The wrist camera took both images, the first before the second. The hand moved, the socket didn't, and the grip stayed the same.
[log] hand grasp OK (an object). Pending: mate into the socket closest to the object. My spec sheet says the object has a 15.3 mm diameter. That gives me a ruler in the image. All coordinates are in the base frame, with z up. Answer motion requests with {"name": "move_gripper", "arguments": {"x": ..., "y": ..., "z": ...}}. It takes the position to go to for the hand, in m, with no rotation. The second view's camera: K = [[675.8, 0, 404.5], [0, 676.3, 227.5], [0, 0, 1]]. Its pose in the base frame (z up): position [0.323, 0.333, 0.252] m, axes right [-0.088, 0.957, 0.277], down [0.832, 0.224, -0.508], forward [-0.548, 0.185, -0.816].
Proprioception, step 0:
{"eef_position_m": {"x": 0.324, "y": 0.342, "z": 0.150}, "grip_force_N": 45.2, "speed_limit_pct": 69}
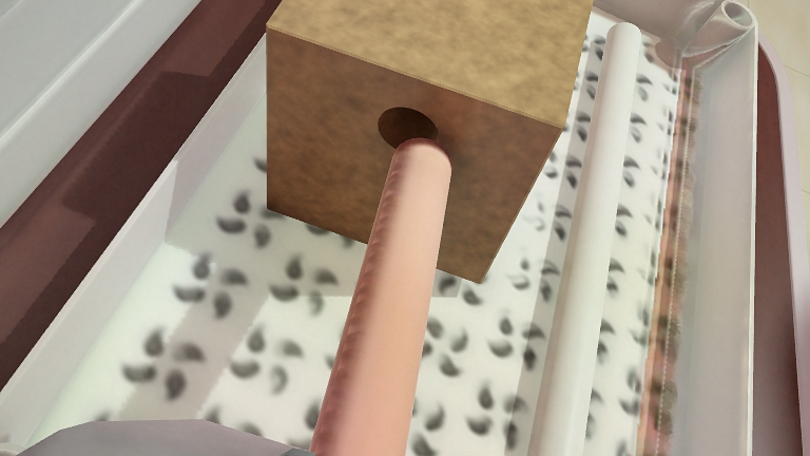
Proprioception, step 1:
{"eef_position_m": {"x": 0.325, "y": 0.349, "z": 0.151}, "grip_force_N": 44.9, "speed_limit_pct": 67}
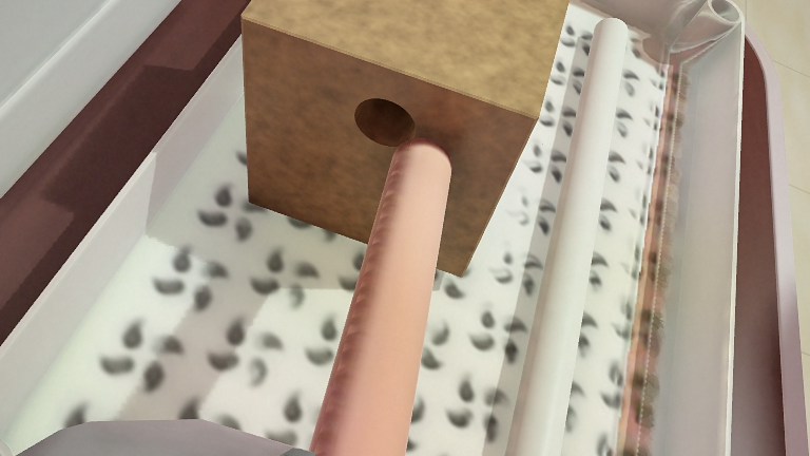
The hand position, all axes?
{"x": 0.325, "y": 0.349, "z": 0.151}
